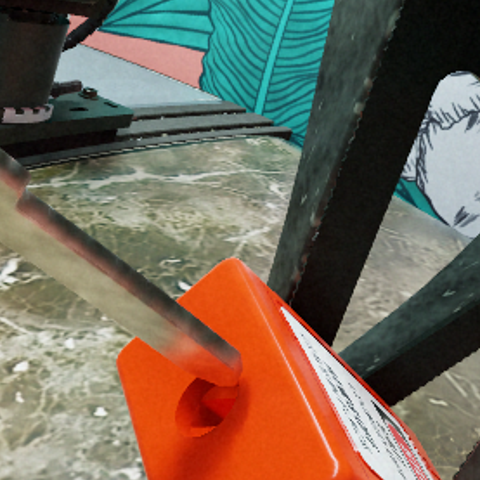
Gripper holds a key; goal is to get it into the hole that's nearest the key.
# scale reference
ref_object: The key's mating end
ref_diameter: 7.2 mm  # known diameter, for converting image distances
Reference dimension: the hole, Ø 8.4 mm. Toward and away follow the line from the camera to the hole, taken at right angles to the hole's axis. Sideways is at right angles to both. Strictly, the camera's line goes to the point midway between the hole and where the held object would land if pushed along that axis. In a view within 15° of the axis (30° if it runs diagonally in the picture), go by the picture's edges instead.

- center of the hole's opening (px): (206, 401)
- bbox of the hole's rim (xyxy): [175, 366, 238, 437]
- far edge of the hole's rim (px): (187, 386)
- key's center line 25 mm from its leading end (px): (35, 232)
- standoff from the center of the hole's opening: 0.1 cm
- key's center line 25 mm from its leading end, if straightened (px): (43, 233)
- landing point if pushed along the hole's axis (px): (237, 382)
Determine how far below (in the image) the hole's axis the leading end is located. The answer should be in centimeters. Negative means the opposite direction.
-0.4
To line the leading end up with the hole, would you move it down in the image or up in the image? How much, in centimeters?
down, 0.4 cm
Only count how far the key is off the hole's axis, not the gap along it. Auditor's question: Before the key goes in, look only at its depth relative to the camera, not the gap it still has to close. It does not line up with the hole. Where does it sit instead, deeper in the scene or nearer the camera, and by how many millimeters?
Nearer the camera, 2 mm
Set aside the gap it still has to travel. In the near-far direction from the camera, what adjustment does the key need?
Move it farther from the camera.
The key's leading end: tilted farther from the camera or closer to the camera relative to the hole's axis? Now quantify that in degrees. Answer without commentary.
closer, 4°
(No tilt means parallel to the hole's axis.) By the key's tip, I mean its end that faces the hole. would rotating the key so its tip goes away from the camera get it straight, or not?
yes
